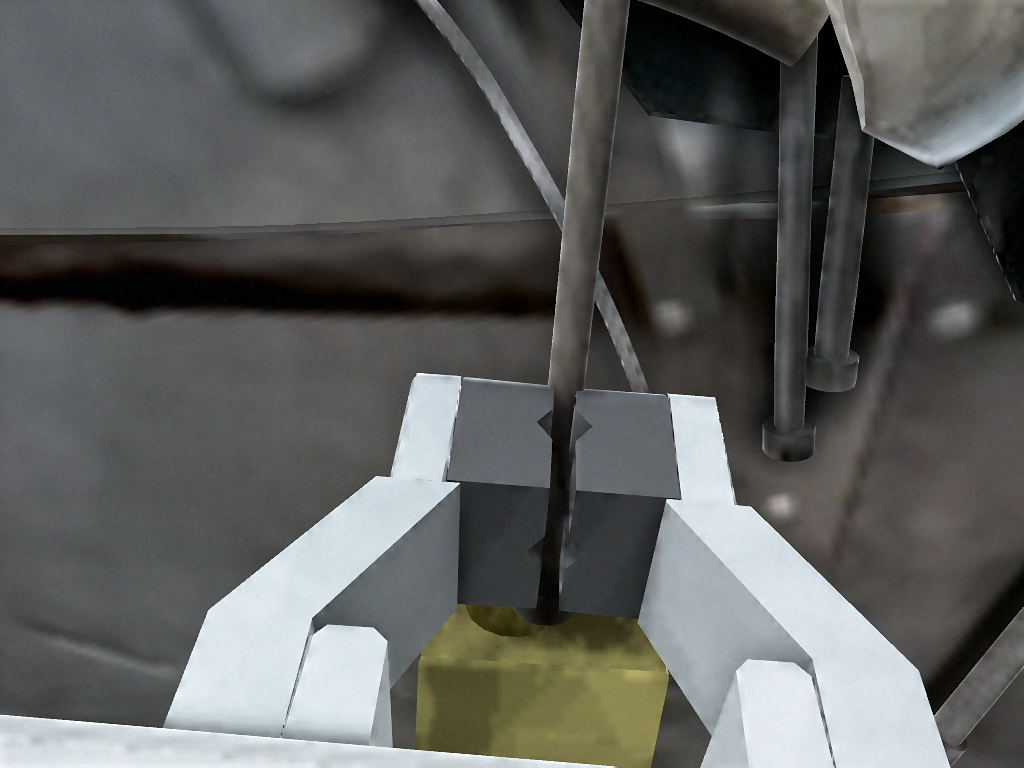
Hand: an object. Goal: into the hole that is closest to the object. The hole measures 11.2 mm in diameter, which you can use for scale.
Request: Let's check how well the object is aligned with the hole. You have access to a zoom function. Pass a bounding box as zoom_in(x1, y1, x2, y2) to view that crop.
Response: zoom_in(310, 300, 730, 720)
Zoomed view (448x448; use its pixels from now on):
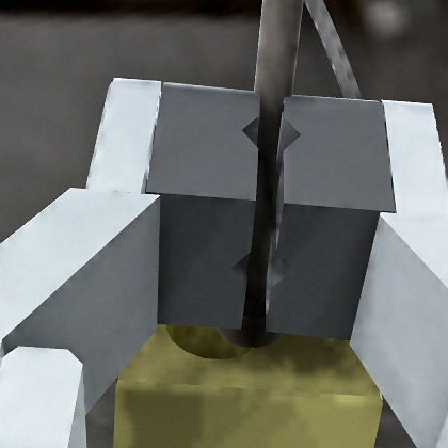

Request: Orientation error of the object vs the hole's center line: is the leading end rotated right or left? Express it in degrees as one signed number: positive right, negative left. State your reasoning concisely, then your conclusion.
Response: Leading end at [248, 323]
30 mm back along its center line: [274, 84]
If it were straight, that would be at [277, 81]
The difference has a component of 2.3 px left
At about 10.34 px/mm, that's 2.3 / 10.34 = 0.2 mm
Its back end leans asin(0.2 / 30) = 0° that way
Answer: 0

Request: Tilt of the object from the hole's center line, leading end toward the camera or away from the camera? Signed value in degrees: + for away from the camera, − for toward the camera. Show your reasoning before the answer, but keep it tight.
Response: If it were straight, the object would be seen about 50° from end-on
It's seen about 49° from end-on
Its back end leans 50 - 49 = 1° toward the camera, so its leading end points away from the camera
Answer: 1

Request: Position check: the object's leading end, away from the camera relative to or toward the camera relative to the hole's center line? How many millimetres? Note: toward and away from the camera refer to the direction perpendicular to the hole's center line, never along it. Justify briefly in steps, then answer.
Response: Leading end at [248, 323], hole at [214, 325]
Gap along the axis ≈ 3.6 mm
Pushed straight in, it lands at [245, 348]
Its miss has a component of 19.0 px toward the camera
Scale that way ≈ 5.87 px/mm
Offset = 19.0 / 5.87 = 3.2 mm
Answer: toward, 3.2 mm

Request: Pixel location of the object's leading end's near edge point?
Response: [246, 347]

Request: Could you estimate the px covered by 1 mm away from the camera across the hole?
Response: 5.7

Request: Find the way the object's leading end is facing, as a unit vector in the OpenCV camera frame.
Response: [-0.07, 0.88, 0.47]

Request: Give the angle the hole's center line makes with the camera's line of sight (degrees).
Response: 50°
